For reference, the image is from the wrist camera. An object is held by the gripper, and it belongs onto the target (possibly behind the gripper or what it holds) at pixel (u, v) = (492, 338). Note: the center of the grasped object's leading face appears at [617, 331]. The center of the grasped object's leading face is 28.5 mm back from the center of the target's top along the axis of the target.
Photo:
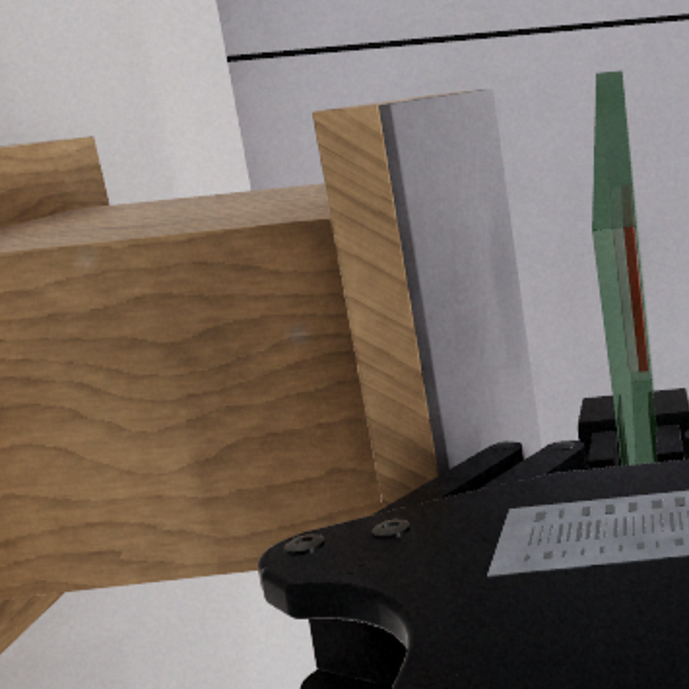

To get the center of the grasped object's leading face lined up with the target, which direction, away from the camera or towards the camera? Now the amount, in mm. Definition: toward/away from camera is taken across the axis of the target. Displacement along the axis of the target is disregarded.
Unclear from this view: somewhere between 2.0 mm towards and 10.0 mm away. A closer look or another angle would help.
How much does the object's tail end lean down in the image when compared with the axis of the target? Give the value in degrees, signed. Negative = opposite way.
0
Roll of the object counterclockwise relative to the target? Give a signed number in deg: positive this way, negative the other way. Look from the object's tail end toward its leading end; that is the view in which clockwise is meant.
13
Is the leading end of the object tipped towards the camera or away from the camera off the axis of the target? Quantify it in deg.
1° away
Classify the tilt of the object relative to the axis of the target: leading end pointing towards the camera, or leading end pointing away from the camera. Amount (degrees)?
1° away
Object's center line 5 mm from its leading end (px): [639, 328]
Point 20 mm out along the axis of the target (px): [580, 328]
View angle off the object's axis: 88°
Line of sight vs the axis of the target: 81°
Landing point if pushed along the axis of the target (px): [492, 344]
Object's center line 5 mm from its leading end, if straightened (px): [639, 328]
